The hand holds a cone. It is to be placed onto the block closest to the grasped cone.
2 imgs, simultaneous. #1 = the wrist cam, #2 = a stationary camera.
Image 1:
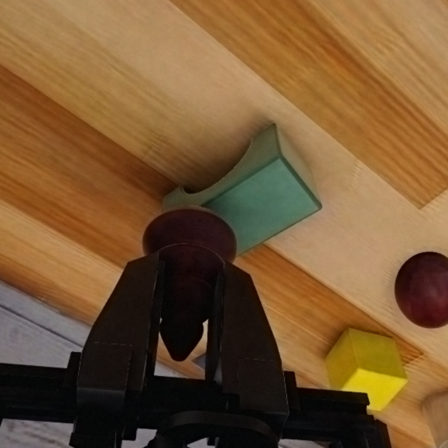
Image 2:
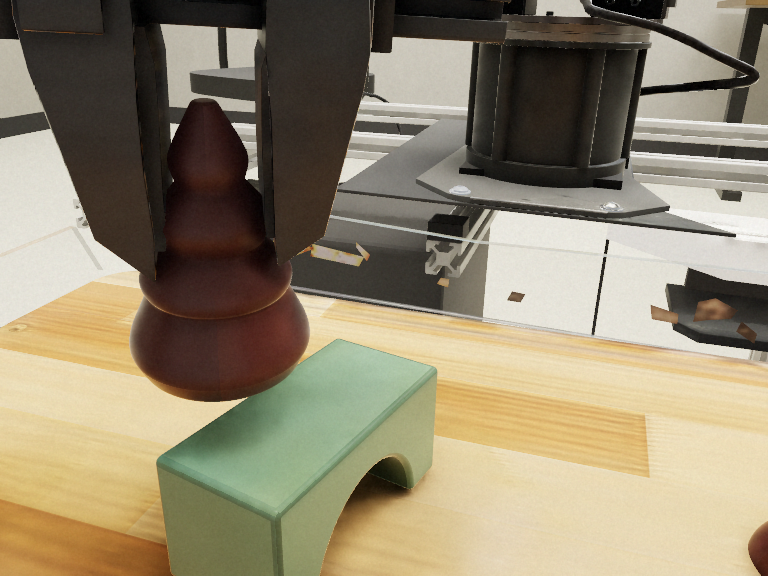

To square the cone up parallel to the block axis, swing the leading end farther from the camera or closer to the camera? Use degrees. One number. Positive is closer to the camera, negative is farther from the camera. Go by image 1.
-7

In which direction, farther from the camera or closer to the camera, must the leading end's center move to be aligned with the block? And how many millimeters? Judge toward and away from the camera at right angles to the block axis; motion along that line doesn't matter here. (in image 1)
3.0 mm farther
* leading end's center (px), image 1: (191, 234)
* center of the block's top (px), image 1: (237, 222)
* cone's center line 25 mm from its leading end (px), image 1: (185, 287)
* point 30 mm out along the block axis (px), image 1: (238, 274)
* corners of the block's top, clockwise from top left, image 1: (154, 235), (281, 153), (324, 209), (200, 279)
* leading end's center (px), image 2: (224, 359)
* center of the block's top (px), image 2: (313, 405)
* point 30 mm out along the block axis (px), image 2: (310, 274)
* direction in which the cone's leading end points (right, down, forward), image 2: [-0.05, 0.87, 0.49]
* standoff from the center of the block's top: 12.5 mm
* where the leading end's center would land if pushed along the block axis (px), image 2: (228, 412)
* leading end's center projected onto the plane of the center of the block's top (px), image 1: (193, 214)

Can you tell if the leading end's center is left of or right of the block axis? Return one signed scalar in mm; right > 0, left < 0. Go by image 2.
-17.6

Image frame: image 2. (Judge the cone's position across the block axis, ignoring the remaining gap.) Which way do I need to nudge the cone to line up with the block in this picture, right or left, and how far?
Right, 17.6 mm

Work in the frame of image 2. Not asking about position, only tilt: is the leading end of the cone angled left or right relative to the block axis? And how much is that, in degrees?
1° left
